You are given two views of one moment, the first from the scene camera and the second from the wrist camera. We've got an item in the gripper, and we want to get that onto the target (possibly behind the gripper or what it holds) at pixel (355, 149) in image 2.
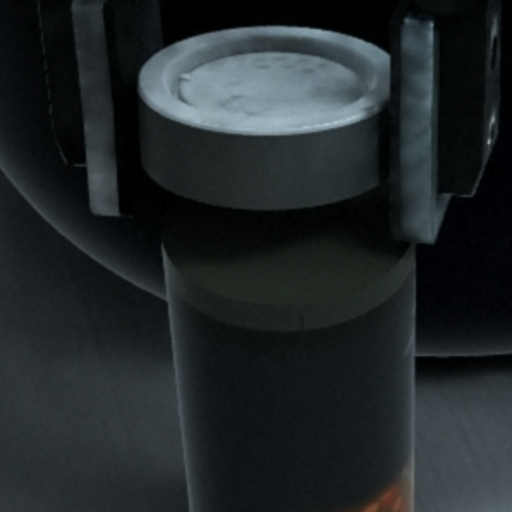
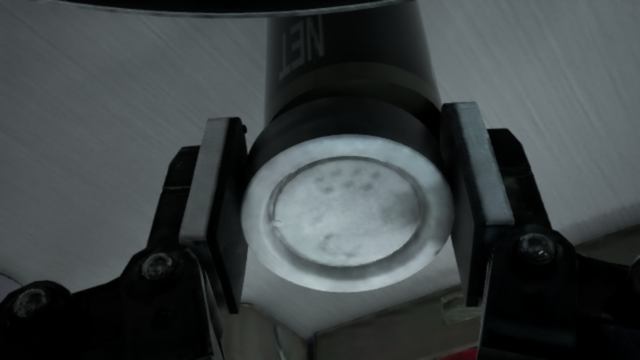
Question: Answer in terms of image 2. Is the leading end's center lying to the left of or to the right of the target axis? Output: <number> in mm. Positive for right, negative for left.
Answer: -3

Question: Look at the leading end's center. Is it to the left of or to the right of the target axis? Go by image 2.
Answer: left

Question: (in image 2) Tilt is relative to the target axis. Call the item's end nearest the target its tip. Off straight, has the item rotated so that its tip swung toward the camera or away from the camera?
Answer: Away from the camera

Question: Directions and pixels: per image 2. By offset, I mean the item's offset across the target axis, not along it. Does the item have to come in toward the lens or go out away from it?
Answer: out
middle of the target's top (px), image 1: (287, 223)
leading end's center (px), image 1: (271, 152)
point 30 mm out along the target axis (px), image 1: (277, 61)
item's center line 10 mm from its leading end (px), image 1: (269, 92)
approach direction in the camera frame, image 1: [0.03, 0.73, 0.69]
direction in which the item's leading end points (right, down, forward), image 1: [0.00, 0.84, 0.55]
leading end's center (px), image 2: (344, 179)
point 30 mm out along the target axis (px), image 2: (365, 266)
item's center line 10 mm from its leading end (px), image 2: (346, 213)
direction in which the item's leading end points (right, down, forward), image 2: [-0.01, -0.65, 0.76]
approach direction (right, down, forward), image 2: [-0.03, -0.77, 0.64]
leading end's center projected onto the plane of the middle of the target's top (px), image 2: (341, 139)
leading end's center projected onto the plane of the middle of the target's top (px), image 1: (275, 209)

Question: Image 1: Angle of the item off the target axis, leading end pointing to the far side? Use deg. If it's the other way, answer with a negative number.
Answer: -10

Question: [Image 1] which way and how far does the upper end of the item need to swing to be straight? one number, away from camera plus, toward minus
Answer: -10°
